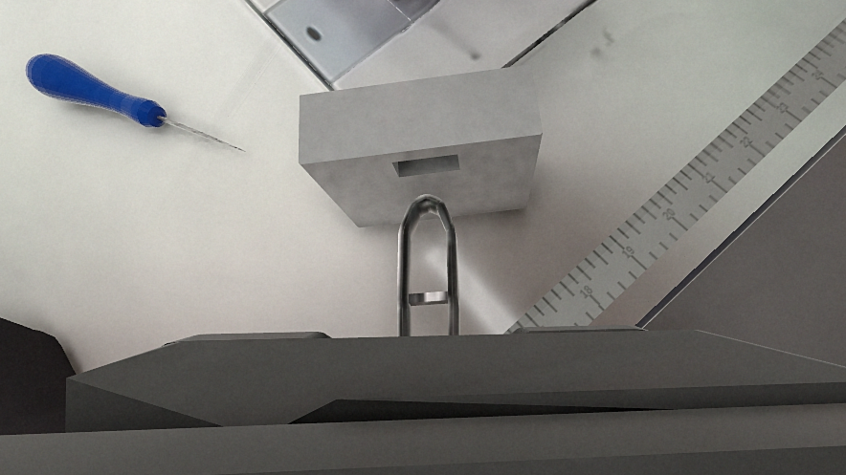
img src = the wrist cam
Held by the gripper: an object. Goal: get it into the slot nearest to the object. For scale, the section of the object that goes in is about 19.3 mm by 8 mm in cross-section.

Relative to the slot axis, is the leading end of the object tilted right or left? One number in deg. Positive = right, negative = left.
+5
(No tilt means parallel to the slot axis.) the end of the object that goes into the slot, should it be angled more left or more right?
left
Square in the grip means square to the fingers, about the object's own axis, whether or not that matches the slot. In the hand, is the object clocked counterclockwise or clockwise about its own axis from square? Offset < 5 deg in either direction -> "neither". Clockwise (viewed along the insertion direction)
counterclockwise
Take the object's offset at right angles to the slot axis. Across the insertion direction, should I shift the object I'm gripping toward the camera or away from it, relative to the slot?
I should shift it toward the camera.
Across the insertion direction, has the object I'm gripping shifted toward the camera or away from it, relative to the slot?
It has shifted away from the camera.
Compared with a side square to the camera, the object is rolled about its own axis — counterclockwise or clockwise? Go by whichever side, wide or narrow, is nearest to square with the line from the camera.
counterclockwise
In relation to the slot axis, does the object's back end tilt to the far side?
no
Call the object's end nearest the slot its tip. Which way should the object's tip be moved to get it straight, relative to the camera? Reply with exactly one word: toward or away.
toward
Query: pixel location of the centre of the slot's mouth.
[427, 166]
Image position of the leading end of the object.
[428, 199]
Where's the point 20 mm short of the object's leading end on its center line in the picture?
[427, 250]
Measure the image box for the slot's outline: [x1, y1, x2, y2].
[391, 154, 460, 177]
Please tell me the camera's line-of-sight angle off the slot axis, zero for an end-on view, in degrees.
60 deg
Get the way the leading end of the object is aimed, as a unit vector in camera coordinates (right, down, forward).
[-0.02, -0.93, 0.38]
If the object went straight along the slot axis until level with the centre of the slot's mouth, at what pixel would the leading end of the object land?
[427, 183]
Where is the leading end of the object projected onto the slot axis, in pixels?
[428, 184]
